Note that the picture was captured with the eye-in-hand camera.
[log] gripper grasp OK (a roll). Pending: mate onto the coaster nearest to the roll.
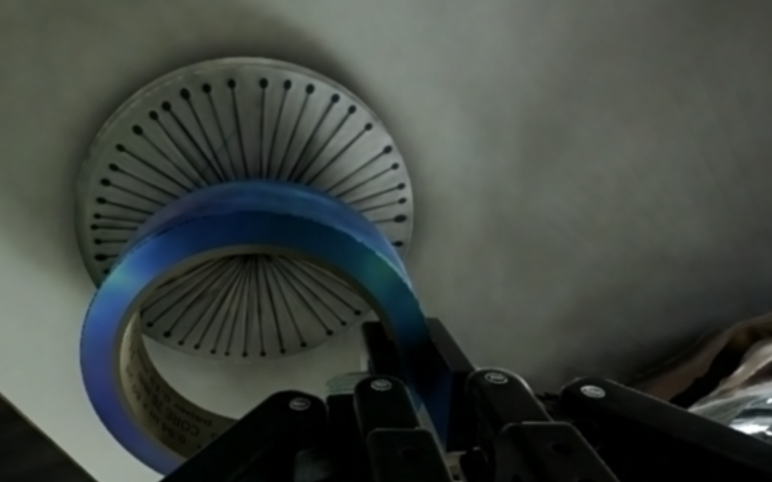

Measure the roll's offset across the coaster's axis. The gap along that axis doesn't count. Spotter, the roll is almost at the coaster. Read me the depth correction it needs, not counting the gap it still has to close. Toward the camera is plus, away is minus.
+24.4 mm

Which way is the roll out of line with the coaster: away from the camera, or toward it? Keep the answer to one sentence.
It is out of line away from the camera.

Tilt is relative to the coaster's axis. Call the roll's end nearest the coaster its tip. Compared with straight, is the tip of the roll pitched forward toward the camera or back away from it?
The tip is pitched back away from the camera.

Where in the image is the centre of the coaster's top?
(248, 240)

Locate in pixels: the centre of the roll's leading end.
(259, 329)

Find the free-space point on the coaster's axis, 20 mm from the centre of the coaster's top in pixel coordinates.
(251, 276)

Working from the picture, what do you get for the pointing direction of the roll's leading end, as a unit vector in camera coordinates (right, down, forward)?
[0.00, -0.51, 0.86]

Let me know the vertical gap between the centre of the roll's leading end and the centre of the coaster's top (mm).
13.8 mm

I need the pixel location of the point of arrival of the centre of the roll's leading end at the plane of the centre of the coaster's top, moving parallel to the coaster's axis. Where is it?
(257, 303)

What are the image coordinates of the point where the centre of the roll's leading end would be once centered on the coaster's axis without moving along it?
(250, 264)
